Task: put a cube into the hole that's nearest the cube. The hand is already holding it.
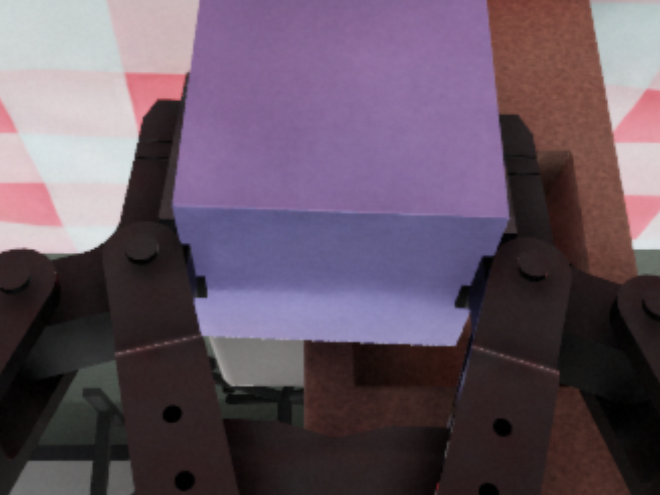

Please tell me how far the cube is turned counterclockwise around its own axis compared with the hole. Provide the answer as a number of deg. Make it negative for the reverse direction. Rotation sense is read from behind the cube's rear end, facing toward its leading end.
-2
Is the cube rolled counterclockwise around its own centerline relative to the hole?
No
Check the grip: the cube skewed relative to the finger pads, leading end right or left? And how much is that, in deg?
0 deg
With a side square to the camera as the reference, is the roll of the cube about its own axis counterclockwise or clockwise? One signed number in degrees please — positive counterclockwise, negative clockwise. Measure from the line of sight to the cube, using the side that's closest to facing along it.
4
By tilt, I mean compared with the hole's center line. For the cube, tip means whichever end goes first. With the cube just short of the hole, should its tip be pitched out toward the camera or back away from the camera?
Back away from the camera
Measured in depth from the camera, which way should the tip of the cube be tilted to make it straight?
Away from the camera
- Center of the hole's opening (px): (469, 261)
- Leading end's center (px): (329, 224)
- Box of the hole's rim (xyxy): [347, 150, 607, 388]
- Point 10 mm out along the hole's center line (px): (477, 245)
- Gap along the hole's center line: 14.6 mm
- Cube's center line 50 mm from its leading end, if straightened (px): (337, 104)
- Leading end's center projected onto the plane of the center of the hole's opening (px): (327, 249)
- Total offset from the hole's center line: 32.0 mm
